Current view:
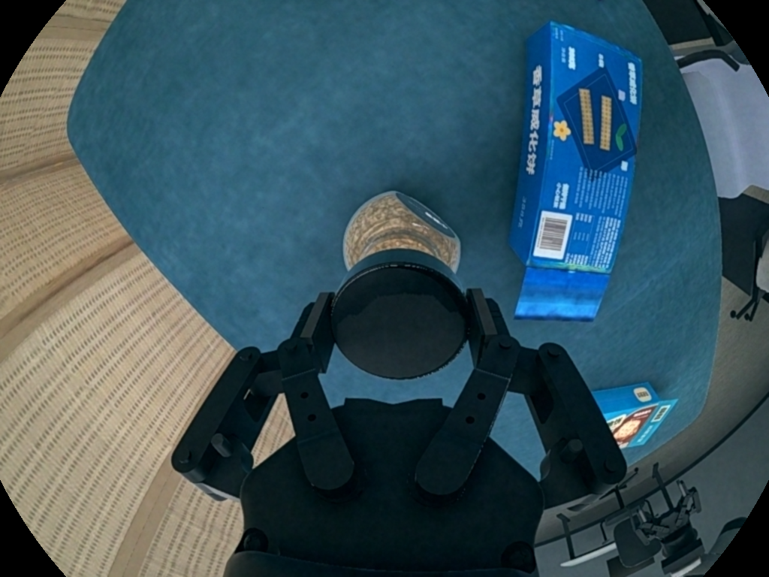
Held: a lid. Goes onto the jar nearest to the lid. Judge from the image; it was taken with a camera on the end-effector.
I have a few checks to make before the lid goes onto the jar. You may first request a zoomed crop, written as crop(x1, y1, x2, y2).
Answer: crop(270, 120, 510, 360)
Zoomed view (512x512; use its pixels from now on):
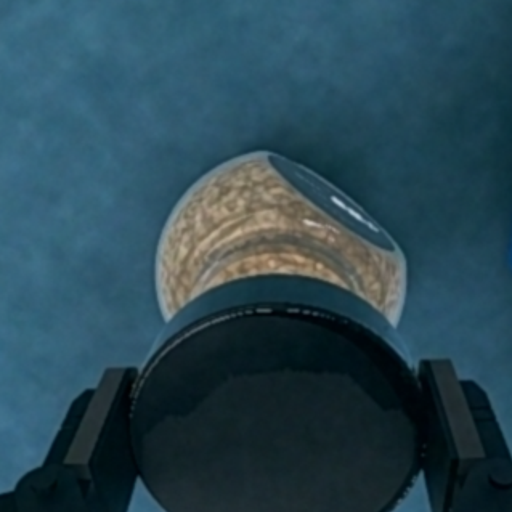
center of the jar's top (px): (277,335)
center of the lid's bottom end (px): (279,403)
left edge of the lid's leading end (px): (143,394)
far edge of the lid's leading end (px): (272,508)
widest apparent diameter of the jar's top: 190 px
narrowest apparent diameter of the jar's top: 171 px
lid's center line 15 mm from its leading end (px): (277,438)
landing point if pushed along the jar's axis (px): (283,315)
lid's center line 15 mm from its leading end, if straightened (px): (277,439)

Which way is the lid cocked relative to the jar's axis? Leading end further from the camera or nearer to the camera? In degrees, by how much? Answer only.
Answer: further, 1°

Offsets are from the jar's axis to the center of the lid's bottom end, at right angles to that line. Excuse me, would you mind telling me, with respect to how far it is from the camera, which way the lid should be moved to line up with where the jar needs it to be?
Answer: Farther from the camera

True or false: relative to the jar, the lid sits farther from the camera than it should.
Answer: False
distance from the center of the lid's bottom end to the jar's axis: 7.3 mm
